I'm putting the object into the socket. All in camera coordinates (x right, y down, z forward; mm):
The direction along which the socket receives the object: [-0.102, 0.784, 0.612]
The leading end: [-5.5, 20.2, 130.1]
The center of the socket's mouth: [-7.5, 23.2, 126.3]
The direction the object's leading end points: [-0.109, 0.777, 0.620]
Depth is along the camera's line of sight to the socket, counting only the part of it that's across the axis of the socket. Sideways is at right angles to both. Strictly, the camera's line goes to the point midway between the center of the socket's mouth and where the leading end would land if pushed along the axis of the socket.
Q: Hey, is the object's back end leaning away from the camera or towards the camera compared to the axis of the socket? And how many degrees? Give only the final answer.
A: towards, 1 deg
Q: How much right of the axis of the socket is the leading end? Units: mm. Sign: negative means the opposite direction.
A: 1.8
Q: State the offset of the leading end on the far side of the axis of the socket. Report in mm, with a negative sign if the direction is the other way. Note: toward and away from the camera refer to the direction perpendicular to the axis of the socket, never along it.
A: 4.9
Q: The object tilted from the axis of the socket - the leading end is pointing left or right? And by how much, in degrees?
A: 0 deg
